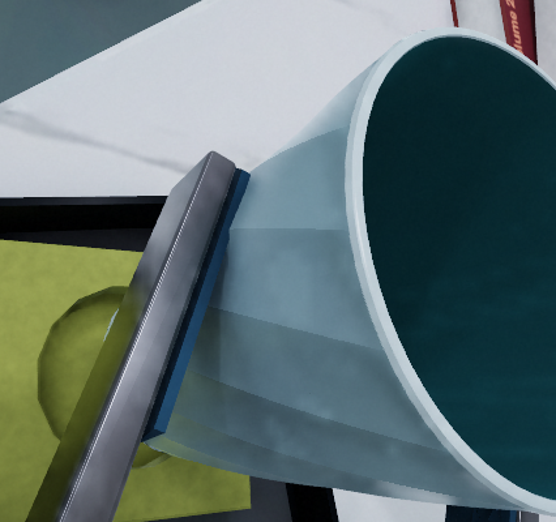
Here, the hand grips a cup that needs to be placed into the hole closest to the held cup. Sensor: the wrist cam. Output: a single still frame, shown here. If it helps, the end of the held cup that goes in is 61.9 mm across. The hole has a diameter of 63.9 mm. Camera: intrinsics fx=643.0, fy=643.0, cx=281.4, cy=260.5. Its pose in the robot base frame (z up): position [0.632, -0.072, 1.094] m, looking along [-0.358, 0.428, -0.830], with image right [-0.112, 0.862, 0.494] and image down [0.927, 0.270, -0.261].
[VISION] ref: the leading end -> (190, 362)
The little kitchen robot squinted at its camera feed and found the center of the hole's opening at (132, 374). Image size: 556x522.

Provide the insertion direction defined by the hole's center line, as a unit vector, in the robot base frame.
[0.00, 0.00, -1.00]
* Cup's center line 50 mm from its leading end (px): (279, 333)
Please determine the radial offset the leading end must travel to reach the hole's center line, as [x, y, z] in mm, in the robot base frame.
[2.5, -9.6, 0.0]
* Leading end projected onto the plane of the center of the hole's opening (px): (159, 372)
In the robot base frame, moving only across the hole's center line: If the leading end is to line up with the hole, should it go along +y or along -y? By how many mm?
-y, 10 mm
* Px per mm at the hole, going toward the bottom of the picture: 2.9
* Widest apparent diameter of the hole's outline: 187 px
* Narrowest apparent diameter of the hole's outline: 178 px
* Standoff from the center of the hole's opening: 29 mm
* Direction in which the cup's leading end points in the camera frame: [-0.58, 0.27, 0.77]
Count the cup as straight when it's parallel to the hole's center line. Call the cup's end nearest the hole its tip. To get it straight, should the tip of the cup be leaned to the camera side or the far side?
Lean it 6° to the far side.
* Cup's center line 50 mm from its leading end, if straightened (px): (263, 337)
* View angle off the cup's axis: 29°
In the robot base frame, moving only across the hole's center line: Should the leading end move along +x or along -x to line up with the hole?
+x
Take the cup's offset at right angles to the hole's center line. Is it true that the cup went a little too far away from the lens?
Yes
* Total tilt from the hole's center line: 6°
